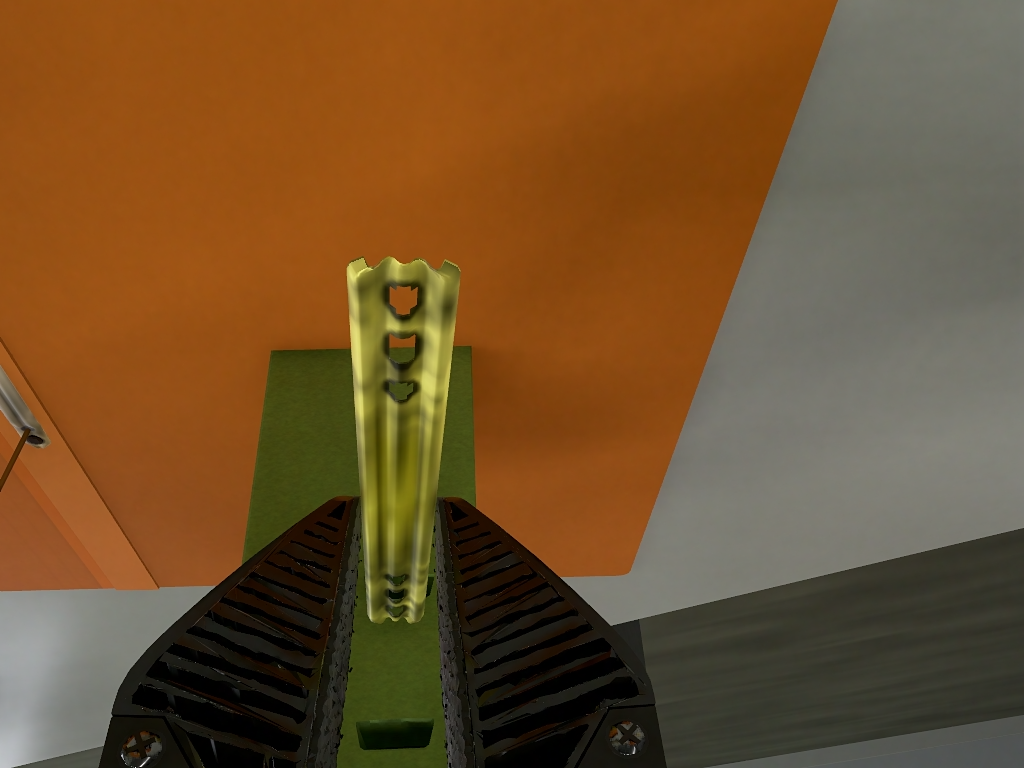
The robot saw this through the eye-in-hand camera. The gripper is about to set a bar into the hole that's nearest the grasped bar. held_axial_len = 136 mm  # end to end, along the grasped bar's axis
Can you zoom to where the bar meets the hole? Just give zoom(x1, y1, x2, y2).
zoom(290, 500, 530, 740)
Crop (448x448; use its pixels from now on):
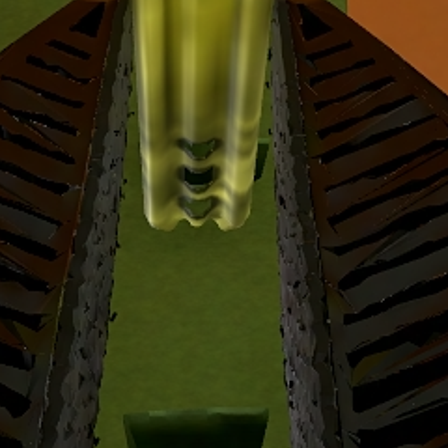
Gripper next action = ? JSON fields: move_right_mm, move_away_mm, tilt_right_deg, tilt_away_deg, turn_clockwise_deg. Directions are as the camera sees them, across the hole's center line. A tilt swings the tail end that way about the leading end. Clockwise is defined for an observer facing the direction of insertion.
{"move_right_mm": 2.4, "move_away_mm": 12.3, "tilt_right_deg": -4, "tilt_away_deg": 6, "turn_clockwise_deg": 0}
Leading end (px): (197, 223)
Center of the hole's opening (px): (203, 161)
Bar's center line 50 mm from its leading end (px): (200, 78)
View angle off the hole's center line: 24 deg
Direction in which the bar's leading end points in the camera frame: [-0.12, 0.53, 0.84]
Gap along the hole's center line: 8.7 mm
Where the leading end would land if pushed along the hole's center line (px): (202, 248)
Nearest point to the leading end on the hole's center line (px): (198, 134)
